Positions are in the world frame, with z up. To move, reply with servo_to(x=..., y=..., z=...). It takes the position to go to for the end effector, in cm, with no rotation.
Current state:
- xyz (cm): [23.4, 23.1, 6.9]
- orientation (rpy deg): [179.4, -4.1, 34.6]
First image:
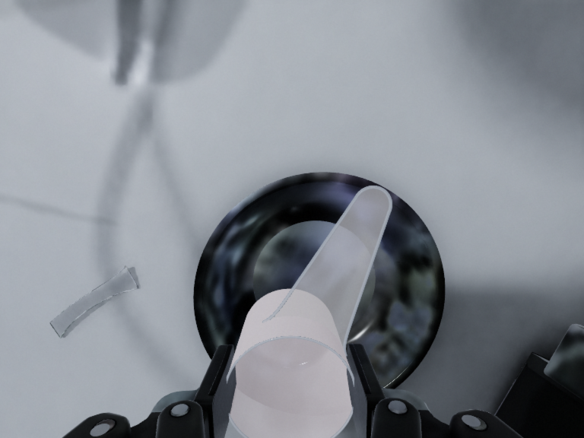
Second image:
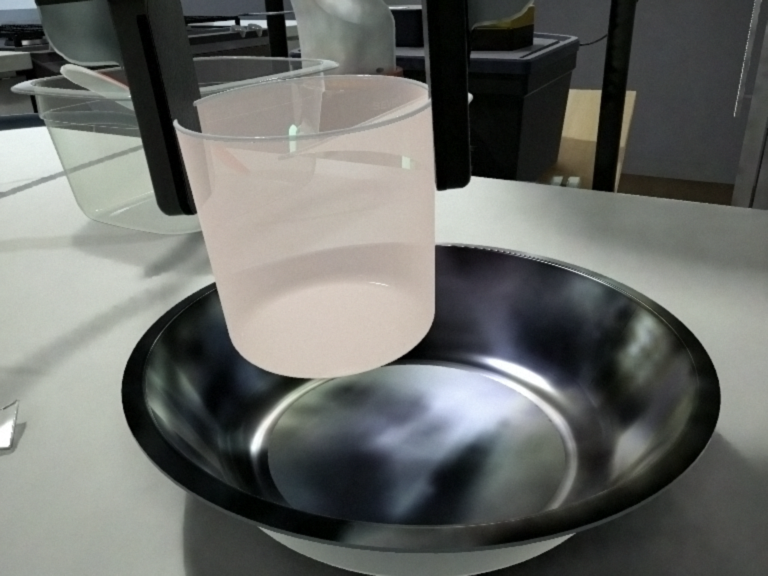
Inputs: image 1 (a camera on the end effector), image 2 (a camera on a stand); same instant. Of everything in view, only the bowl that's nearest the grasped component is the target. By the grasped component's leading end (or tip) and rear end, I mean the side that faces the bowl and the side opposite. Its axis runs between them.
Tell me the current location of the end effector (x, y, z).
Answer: [23.4, 23.1, 6.9]

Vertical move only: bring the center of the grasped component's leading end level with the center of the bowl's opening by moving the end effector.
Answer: servo_to(x=23.4, y=23.1, z=6.0)
